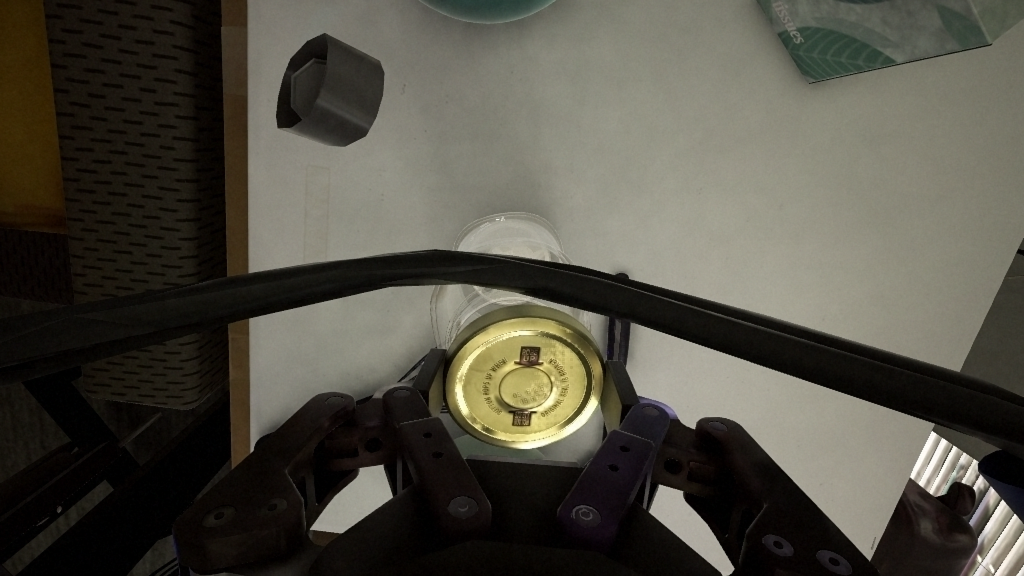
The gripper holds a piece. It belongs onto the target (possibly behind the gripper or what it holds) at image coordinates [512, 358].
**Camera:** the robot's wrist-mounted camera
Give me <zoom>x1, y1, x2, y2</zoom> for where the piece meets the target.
<zoom>380, 230, 640, 490</zoom>
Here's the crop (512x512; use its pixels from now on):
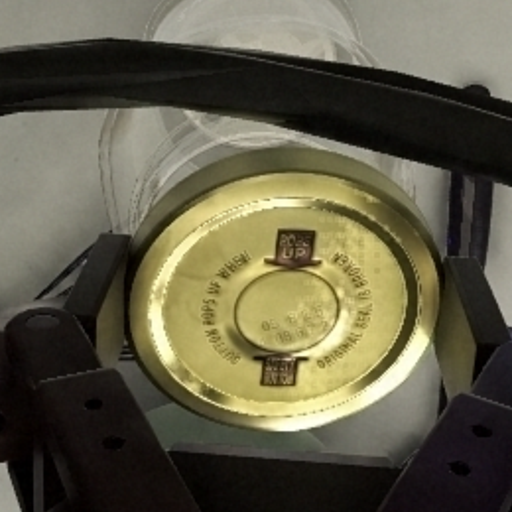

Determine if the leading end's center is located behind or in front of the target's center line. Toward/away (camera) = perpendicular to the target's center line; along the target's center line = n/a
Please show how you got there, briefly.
Leading end at (281, 284), target at (261, 252)
Gap along the axis ≈ 10.0 mm
Pushed straight on, it lands at (279, 262)
Its miss has a component of 11.4 px away from the viewer
Scale that way ≈ 4.11 px/mm
Offset = 11.4 / 4.11 = 2.8 mm
Final answer: behind

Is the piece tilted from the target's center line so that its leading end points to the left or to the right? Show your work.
Leading end at (281, 284)
10 mm back along its center line: (285, 314)
If it were straight, that would be at (283, 307)
The difference has a component of 2.1 px to the right
At about 4.96 px/mm, that's 2.1 / 4.96 = 0.4 mm
Its tail end leans asin(0.4 / 10) = 2° that way, so its leading end points to the left
Final answer: left

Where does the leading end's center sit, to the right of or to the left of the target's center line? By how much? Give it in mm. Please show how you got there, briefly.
Leading end at (281, 284), target at (261, 252)
Gap along the axis ≈ 10.0 mm
Pushed straight on, it lands at (279, 262)
Its miss has a component of 17.5 px to the right
Scale that way ≈ 4.51 px/mm
Offset = 17.5 / 4.51 = 3.9 mm
Final answer: right, 3.9 mm

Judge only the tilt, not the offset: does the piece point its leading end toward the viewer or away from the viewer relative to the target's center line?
toward
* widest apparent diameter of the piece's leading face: 314 px
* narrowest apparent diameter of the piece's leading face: 255 px
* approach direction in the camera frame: [-0.01, -0.29, 0.96]
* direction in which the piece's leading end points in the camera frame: [-0.07, -0.44, 0.90]
